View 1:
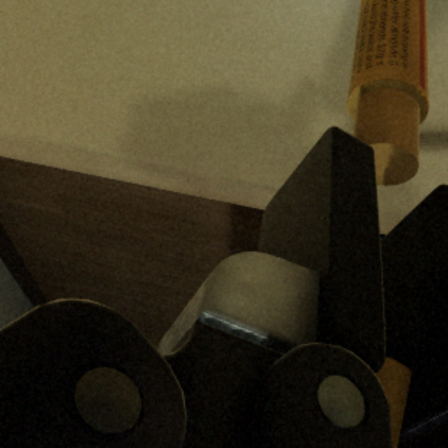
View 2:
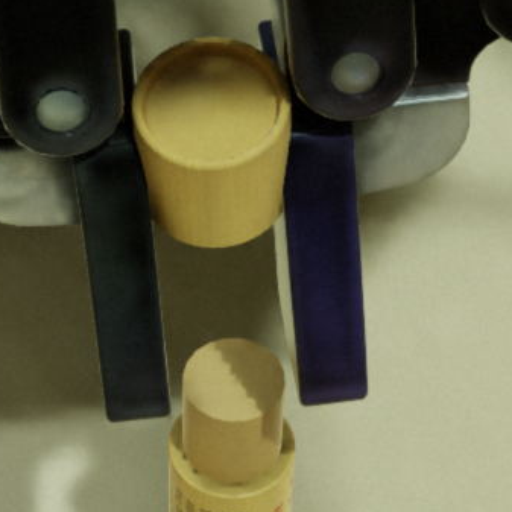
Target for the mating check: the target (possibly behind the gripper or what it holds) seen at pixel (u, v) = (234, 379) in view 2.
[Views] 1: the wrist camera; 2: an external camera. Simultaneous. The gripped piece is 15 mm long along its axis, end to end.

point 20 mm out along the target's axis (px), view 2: (238, 271)
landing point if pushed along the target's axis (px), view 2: (211, 379)
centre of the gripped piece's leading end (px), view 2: (215, 184)
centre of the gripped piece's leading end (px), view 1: (355, 360)
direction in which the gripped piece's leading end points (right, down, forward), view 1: [0.20, -0.87, 0.44]
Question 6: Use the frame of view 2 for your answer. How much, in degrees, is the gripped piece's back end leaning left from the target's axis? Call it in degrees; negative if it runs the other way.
2
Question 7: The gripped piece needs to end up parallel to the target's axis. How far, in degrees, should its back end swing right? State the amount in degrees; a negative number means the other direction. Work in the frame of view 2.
2
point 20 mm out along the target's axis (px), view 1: (376, 272)
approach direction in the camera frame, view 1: [0.08, -0.85, 0.52]
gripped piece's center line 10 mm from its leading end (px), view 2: (212, 130)
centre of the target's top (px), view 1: (384, 165)
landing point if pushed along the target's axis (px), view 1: (372, 158)
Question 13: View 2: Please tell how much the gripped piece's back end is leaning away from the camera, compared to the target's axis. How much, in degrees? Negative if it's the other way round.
-8
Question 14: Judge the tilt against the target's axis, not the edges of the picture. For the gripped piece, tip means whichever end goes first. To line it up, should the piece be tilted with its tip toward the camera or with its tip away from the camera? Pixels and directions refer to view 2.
Tilt it 8° with its tip toward the camera.
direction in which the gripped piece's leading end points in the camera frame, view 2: [0.10, 0.47, 0.87]
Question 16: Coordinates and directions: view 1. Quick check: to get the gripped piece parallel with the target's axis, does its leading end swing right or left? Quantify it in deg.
7° left
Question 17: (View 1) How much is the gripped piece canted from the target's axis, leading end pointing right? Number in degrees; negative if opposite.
7
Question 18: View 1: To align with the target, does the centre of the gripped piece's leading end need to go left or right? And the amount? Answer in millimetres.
2.0 mm right
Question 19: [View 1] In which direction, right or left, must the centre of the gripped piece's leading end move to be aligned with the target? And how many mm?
2.0 mm right
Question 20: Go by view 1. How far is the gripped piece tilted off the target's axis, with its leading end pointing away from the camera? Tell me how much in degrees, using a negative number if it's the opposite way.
-4
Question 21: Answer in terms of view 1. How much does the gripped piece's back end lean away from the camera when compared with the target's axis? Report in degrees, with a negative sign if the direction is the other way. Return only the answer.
4
